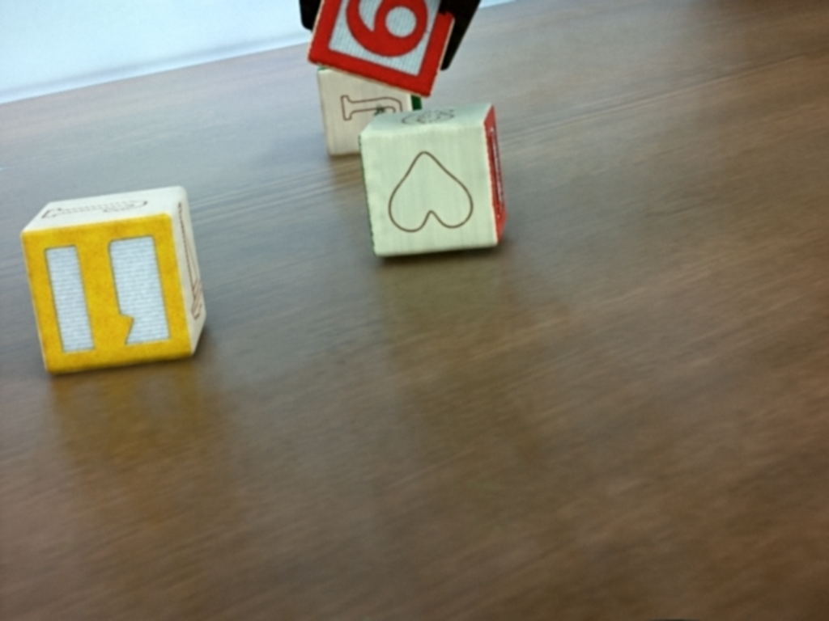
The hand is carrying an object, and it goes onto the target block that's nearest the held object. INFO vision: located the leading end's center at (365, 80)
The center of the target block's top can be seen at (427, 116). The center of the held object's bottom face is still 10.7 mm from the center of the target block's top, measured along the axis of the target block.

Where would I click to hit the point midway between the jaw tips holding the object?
(379, 41)
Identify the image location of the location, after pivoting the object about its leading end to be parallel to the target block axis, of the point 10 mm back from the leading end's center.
(359, 38)
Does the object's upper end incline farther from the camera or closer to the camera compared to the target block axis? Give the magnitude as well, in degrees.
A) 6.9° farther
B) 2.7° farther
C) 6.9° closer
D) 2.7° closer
A
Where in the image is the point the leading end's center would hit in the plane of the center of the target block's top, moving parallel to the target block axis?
(371, 125)
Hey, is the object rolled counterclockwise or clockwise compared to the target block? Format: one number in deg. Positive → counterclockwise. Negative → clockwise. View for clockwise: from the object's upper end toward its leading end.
9.6
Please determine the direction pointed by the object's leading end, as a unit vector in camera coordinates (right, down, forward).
[-0.29, 0.95, 0.12]
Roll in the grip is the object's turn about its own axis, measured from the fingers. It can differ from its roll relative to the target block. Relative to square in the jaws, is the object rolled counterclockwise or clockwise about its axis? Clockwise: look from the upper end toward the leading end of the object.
counterclockwise
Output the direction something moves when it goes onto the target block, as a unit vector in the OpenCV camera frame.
[0.12, 0.96, 0.25]
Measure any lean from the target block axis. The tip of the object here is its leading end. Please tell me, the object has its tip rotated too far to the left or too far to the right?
Too far to the left.
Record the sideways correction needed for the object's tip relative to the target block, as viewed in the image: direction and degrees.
Right, 24.1°
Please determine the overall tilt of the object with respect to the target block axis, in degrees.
25.0
